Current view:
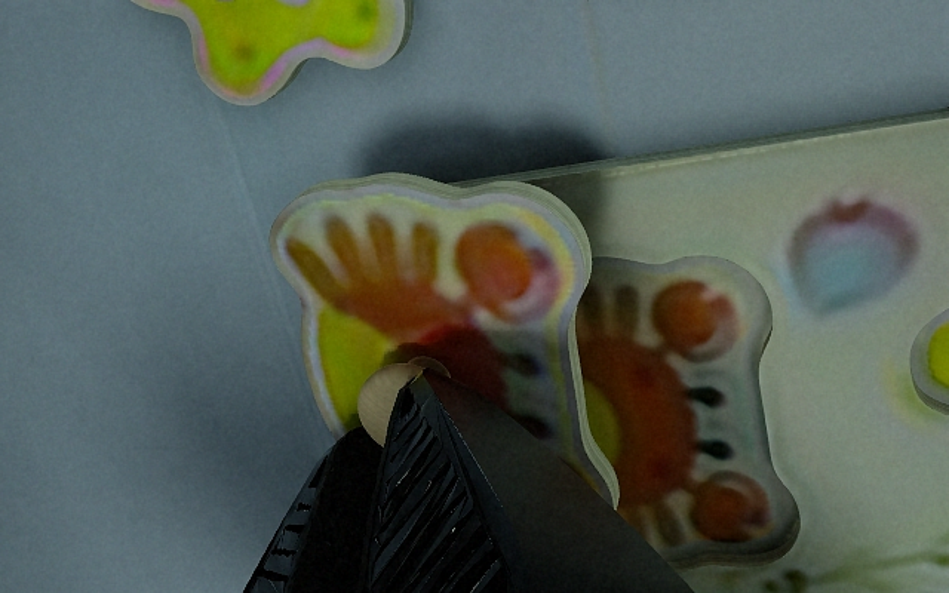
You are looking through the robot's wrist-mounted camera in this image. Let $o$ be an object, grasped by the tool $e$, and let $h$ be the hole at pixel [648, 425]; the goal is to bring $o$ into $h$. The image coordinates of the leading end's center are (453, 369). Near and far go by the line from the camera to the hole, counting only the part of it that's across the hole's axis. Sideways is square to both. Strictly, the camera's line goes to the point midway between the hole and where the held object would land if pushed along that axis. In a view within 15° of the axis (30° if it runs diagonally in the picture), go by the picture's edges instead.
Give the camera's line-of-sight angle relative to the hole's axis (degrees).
31°
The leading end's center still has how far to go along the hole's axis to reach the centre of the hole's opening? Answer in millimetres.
30 mm
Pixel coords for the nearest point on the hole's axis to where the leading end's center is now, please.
(615, 528)
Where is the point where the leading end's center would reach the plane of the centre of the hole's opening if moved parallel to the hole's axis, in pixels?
(509, 287)
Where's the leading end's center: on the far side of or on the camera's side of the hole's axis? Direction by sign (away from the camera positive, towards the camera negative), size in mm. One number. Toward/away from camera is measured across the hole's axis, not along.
-12
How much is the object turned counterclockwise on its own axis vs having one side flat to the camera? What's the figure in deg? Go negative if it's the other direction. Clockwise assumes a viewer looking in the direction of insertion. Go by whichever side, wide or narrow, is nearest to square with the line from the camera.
35
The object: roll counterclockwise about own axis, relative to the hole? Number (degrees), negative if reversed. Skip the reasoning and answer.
-5
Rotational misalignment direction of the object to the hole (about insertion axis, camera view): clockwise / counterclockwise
clockwise
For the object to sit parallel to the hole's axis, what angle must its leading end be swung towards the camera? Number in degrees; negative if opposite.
-6
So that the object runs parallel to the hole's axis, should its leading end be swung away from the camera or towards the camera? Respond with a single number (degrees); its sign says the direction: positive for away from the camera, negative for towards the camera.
6
